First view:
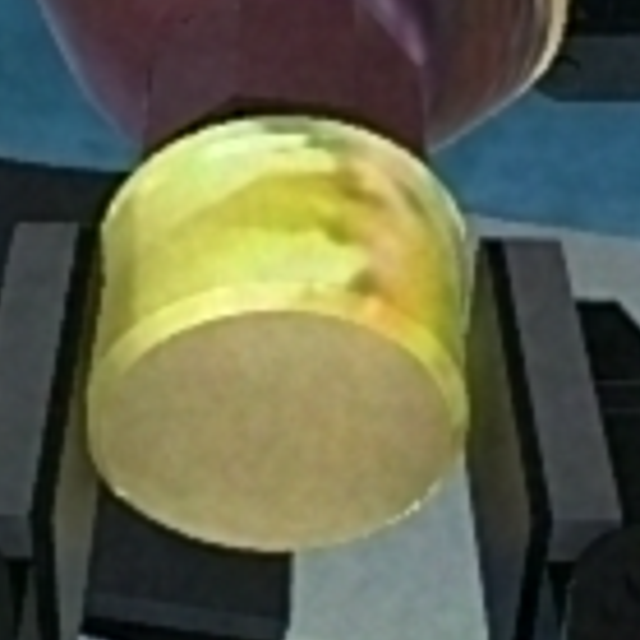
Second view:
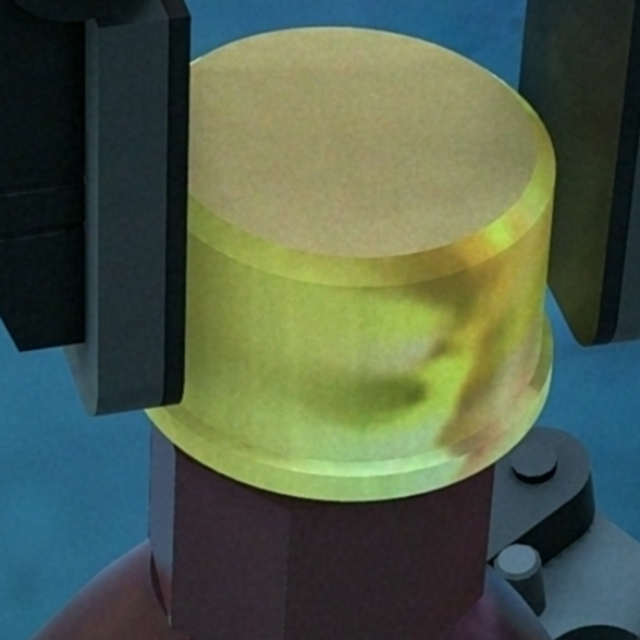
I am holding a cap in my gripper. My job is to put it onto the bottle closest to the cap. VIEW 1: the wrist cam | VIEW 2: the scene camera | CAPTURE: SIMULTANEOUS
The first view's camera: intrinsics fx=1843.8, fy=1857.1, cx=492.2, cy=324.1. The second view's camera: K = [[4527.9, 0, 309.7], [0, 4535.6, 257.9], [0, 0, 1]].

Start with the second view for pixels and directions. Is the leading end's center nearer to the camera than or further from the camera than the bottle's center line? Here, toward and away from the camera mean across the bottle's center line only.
Nearer
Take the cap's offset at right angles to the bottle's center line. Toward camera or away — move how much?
1.4 mm away from the camera.
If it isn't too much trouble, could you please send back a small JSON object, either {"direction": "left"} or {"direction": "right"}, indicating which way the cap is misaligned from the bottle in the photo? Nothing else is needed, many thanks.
{"direction": "right"}
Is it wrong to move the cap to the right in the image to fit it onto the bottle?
Yes
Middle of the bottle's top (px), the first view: (281, 219)
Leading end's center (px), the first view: (285, 262)
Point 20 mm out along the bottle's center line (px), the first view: (277, 364)
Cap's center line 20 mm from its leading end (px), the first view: (284, 415)
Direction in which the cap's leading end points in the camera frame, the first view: [-0.08, -0.65, 0.75]
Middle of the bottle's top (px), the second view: (325, 392)
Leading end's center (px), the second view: (338, 363)
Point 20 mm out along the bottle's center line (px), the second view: (335, 196)
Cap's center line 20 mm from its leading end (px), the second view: (353, 164)
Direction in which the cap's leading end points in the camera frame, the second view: [-0.05, 0.76, 0.64]
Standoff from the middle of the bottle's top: 4.3 mm
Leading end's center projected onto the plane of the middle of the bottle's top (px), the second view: (336, 404)
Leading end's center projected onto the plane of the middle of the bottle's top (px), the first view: (286, 233)
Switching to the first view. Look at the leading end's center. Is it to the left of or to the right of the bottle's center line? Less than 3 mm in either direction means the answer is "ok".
ok
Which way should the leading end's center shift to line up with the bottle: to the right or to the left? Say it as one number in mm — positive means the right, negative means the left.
-0.4
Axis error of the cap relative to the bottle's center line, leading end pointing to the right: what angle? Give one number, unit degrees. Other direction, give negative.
-1
